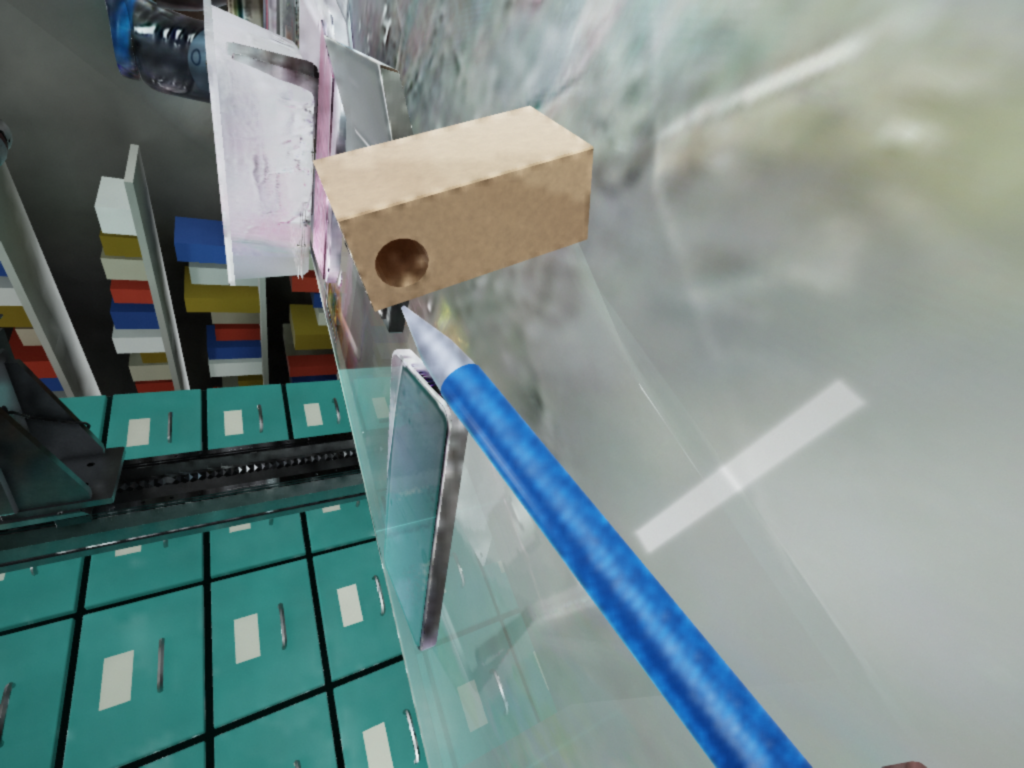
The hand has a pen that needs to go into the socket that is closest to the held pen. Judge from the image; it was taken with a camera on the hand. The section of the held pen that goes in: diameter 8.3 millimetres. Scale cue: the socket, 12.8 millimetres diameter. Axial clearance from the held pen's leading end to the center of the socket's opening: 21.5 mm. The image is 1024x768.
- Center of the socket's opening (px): (402, 263)
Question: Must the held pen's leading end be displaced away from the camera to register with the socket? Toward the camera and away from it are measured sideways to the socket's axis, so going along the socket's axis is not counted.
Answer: Yes
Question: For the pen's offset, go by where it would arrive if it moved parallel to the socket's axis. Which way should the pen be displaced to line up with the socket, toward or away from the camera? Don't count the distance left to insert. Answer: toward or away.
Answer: away
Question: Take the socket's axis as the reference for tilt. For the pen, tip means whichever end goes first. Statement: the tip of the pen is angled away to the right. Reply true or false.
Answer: false
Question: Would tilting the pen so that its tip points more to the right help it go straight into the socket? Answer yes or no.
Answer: yes
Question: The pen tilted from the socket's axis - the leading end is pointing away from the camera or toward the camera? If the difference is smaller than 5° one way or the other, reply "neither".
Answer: Toward
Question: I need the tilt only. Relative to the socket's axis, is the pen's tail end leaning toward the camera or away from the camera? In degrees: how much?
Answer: 8° away
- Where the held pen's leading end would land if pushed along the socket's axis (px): (377, 254)
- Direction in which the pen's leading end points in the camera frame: [-0.58, -0.67, 0.46]
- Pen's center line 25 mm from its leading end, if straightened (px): (445, 393)
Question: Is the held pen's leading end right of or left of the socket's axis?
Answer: Left
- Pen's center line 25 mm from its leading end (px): (470, 393)
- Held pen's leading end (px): (403, 307)
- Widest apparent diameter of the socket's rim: 54 px
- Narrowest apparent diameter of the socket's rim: 48 px
